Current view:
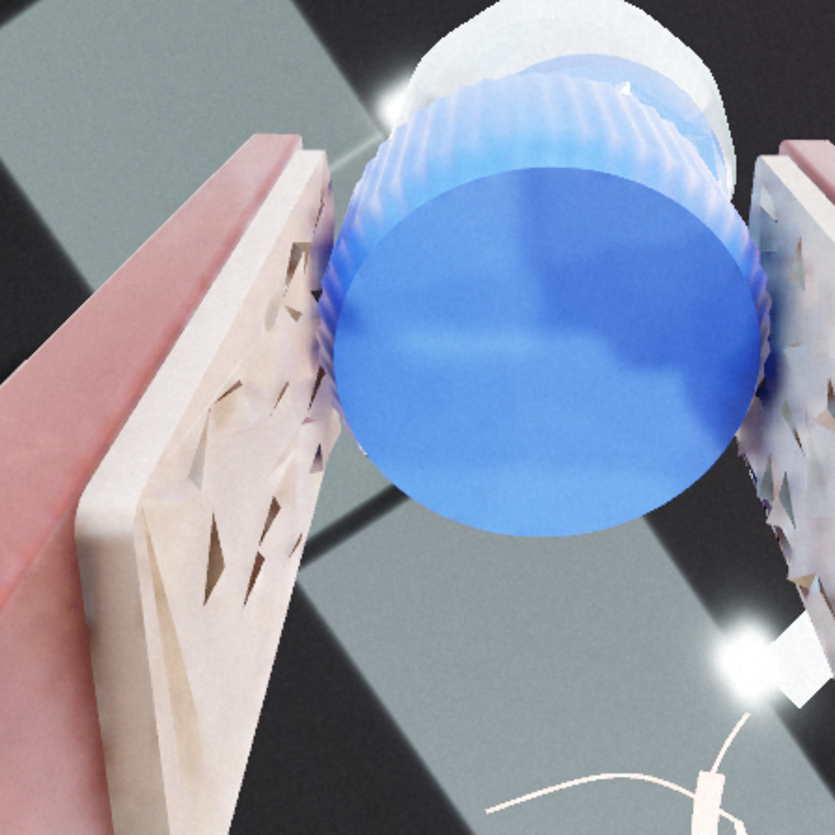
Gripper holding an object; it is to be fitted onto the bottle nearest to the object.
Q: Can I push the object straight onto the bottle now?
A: No. Tilt the object's back end 17 degrees up in the image, pivoting on its leading end. Move the object 7 mm right and 2 mm up in the image. Then guide it straight on.
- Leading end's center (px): (534, 257)
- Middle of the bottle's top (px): (600, 207)
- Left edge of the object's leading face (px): (343, 259)
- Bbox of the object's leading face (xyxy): [342, 72, 724, 418]
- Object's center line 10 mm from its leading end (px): (541, 320)
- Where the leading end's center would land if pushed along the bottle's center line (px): (530, 231)
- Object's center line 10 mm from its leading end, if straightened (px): (537, 280)
